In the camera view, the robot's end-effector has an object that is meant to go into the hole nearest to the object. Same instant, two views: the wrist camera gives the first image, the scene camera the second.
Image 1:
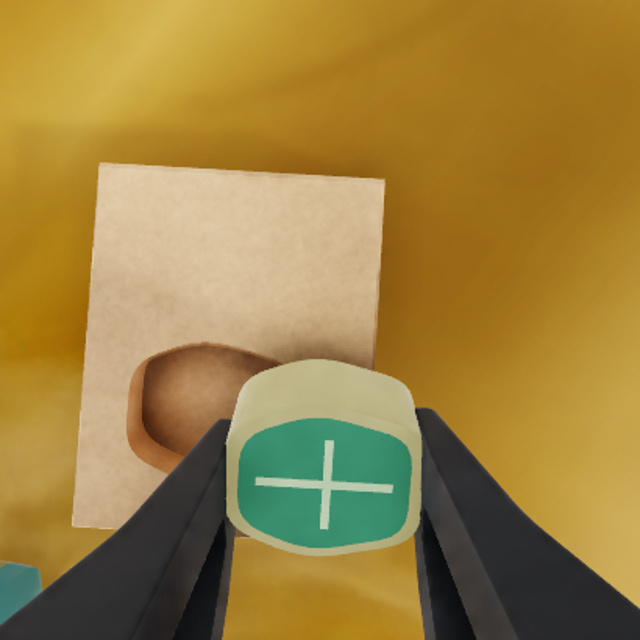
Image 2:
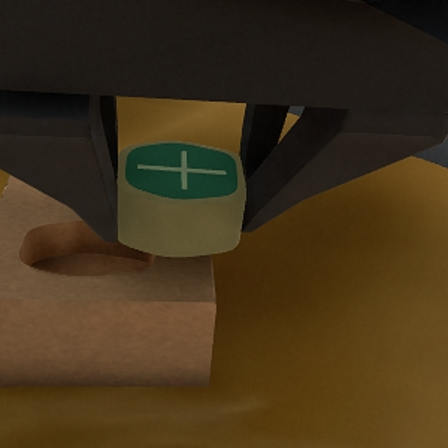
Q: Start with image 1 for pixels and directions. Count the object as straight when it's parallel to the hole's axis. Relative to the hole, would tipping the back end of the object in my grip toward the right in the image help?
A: No
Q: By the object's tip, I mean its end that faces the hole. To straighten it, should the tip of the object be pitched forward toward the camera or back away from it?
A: The tip should be pitched back away from the camera.
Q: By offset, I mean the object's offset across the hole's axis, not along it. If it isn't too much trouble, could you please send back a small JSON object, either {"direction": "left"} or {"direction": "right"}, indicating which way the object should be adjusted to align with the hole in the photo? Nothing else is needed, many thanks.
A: {"direction": "left"}
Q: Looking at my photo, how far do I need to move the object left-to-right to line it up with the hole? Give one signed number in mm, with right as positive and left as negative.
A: -19.8 mm
